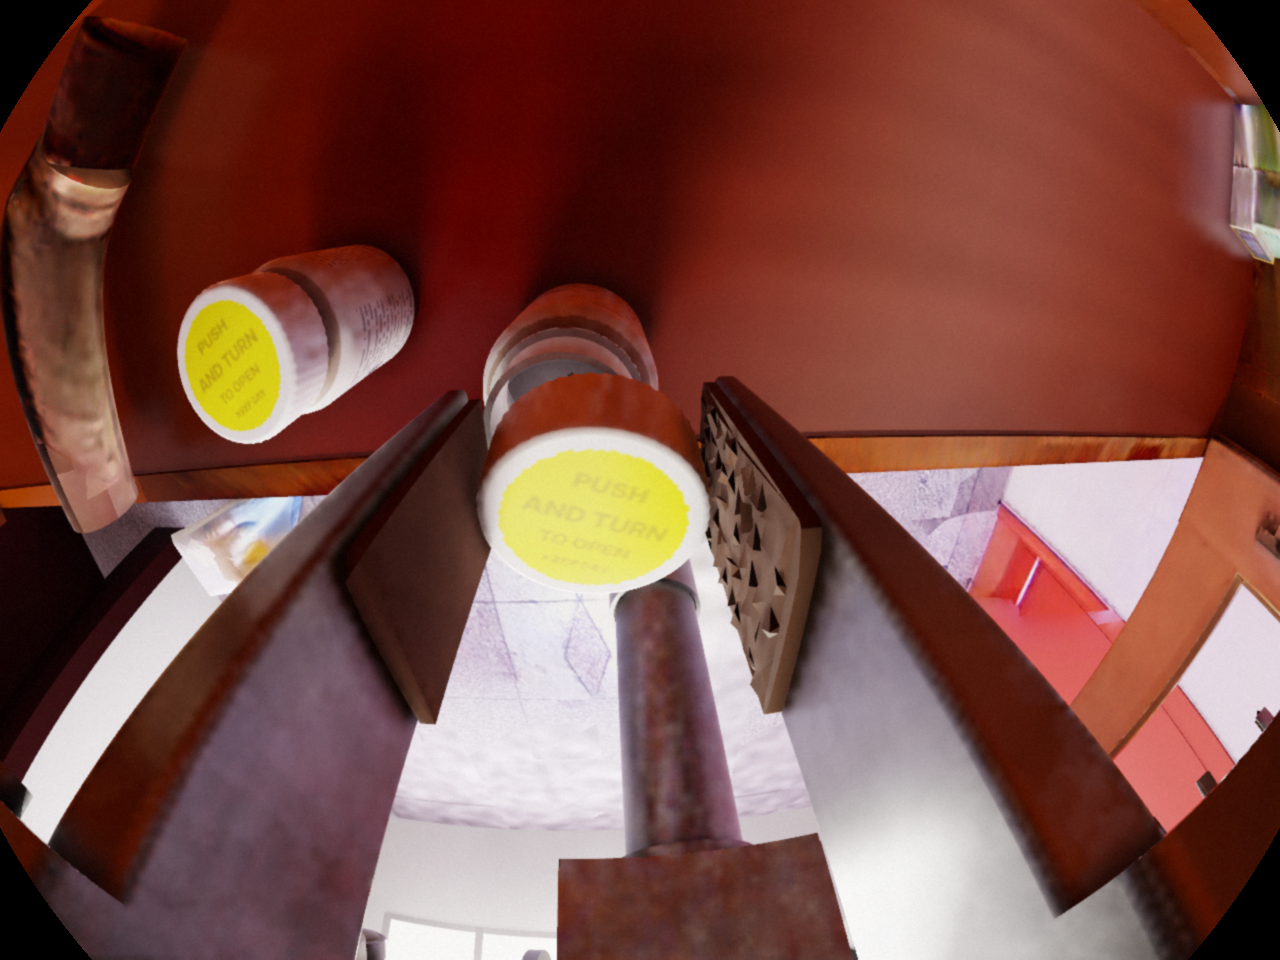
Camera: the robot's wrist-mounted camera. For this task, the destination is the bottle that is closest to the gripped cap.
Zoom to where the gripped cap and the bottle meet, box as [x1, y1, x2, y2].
[380, 200, 760, 580]
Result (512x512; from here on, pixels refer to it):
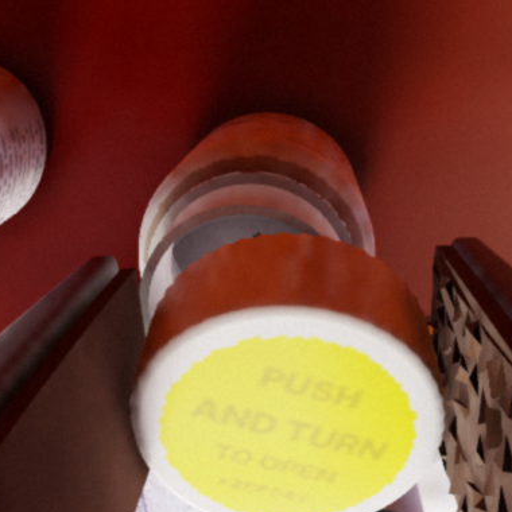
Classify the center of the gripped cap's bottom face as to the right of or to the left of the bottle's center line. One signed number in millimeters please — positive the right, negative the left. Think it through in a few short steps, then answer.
Leading end at (289, 358), bottle at (244, 309)
Gap along the axis ≈ 9.6 mm
Pushed straight on, it lands at (290, 328)
Its miss has a component of 47.7 px to the right
Scale that way ≈ 6.95 px/mm
Offset = 47.7 / 6.95 = 6.9 mm
Final answer: 6.9
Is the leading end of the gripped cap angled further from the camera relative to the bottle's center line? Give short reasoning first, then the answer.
If it were straight, the gripped cap would be seen about 27° from end-on
It's seen about 38° from end-on
Its back end leans 38 - 27 = 11° further from the camera, so its leading end points nearer to the camera
Final answer: no
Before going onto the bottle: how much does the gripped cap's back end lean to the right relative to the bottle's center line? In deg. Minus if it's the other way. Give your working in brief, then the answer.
Leading end at (289, 358)
10 mm back along its center line: (288, 410)
If it were straight, that would be at (287, 396)
The difference has a component of 2.4 px to the right
At about 8.33 px/mm, that's 2.4 / 8.33 = 0.3 mm
Its back end leans asin(0.3 / 10) = 2° that way, so its leading end points to the left
Final answer: 2
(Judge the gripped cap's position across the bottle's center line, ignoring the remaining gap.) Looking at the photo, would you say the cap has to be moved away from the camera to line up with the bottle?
No
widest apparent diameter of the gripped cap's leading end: 282 px
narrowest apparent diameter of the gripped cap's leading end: 223 px
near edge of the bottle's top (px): (256, 203)
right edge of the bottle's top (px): (352, 322)
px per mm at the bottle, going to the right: 7.0
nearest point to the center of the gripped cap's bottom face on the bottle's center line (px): (238, 338)
